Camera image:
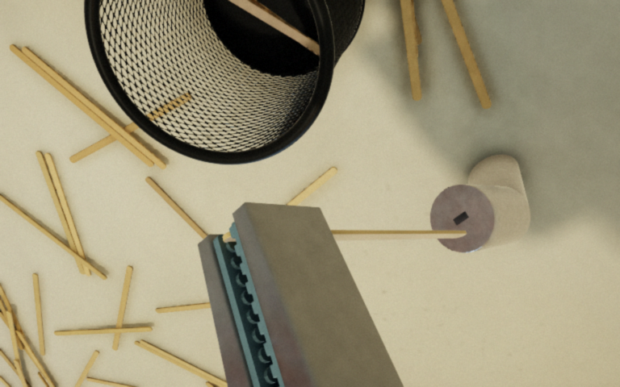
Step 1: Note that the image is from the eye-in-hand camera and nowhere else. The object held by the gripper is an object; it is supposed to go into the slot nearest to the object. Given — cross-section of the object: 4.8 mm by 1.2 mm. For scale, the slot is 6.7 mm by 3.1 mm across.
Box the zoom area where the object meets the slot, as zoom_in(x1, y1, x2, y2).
zoom_in(410, 160, 540, 290)
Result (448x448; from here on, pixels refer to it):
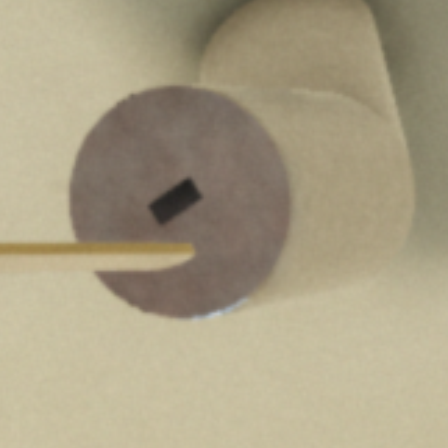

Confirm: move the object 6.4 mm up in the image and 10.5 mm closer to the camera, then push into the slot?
Not yet. That move goes the wrong way. Swing the object's back end 3° down in the image and 2° closer to the camera, pivoting on its leading end. Roll it 8° counterclockwise, as seen from its back end. Move the object 6.4 mm up in the image and 10.5 mm farther from the camera. Then guide it straight in.
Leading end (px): (182, 256)
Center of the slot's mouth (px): (174, 201)
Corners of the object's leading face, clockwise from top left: (162, 259), (197, 243), (202, 253), (166, 269)
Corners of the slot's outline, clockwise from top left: (147, 205), (189, 176), (203, 197), (160, 226)
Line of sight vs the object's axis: 27°
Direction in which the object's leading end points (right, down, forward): [0.69, 0.06, 0.72]
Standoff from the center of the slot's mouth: 23.1 mm
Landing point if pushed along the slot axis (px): (265, 245)
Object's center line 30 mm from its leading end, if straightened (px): (47, 273)
